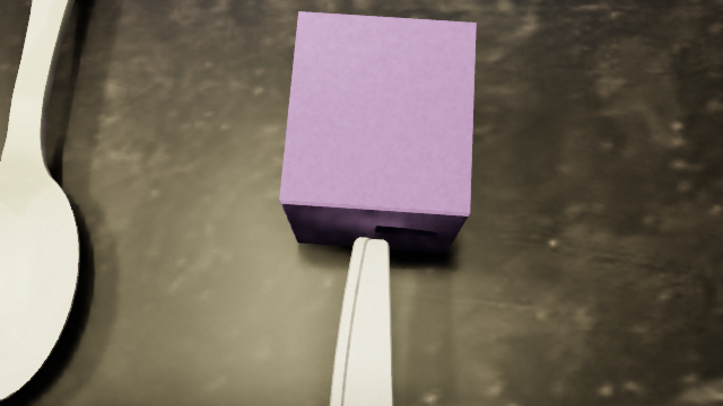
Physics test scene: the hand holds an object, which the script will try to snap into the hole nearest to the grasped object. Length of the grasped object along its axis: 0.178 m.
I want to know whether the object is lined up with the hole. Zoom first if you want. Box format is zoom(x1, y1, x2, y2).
zoom(260, 146, 520, 406)
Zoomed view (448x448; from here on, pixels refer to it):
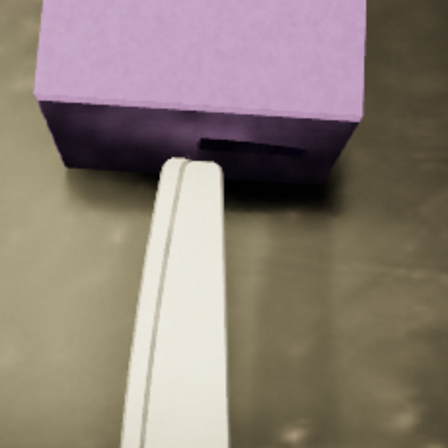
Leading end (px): [193, 162]
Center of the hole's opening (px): [252, 147]
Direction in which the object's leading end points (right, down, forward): [0.07, -0.96, 0.26]
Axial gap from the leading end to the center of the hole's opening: 3 mm
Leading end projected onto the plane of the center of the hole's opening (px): [194, 140]
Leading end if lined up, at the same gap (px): [251, 168]
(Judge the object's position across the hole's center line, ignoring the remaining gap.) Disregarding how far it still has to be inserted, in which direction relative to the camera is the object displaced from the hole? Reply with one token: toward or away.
toward
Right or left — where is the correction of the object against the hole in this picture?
Right
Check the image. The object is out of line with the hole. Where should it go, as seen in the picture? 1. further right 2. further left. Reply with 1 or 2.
1
